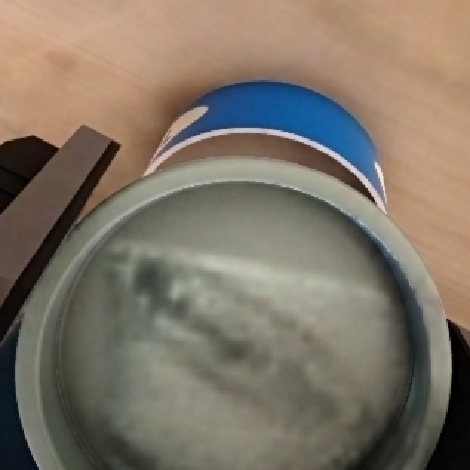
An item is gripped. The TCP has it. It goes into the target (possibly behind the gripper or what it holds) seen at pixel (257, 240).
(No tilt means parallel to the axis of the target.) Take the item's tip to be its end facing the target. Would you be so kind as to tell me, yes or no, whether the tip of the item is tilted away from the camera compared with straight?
Yes

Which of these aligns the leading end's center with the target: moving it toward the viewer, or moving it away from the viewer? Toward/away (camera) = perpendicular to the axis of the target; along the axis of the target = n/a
away

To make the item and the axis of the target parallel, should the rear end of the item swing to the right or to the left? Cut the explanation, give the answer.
left

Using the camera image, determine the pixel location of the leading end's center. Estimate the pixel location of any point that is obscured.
(237, 345)

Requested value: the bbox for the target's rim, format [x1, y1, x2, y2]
[134, 133, 385, 327]

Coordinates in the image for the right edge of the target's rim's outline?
(383, 265)

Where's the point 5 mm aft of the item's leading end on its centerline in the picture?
(237, 363)

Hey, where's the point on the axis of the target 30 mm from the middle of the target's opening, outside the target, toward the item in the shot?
(236, 356)

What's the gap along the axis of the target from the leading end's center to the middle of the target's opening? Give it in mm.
34.8 mm
